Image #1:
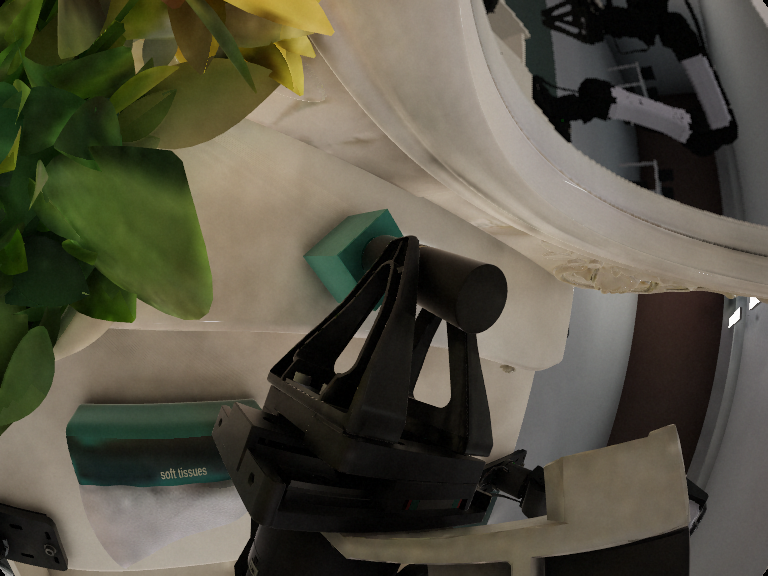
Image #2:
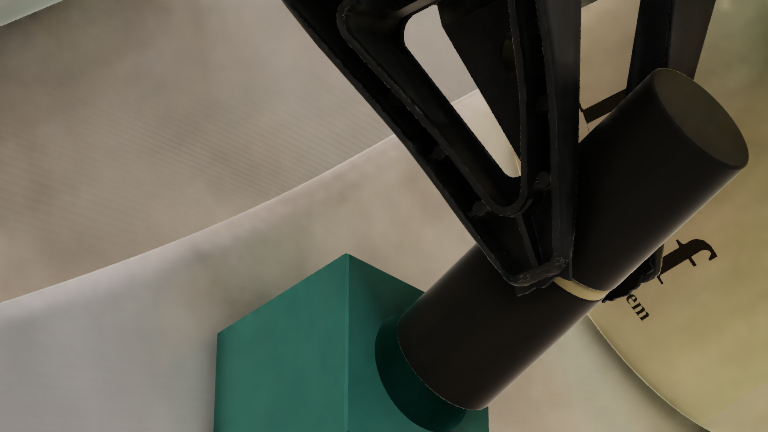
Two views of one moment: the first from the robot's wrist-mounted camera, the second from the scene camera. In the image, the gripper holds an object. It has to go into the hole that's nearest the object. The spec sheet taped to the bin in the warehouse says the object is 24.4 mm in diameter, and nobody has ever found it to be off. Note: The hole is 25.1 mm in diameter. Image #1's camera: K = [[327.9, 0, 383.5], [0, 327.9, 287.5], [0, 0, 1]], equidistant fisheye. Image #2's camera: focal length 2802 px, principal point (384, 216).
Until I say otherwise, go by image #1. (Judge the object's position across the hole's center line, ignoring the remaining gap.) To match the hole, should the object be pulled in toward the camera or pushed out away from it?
Pushed out
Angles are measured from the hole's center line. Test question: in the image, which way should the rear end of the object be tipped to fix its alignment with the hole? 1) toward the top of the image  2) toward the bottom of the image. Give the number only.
1
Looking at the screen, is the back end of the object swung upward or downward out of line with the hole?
downward
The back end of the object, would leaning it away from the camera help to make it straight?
Yes
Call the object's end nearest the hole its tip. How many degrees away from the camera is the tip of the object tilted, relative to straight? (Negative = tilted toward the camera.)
11°
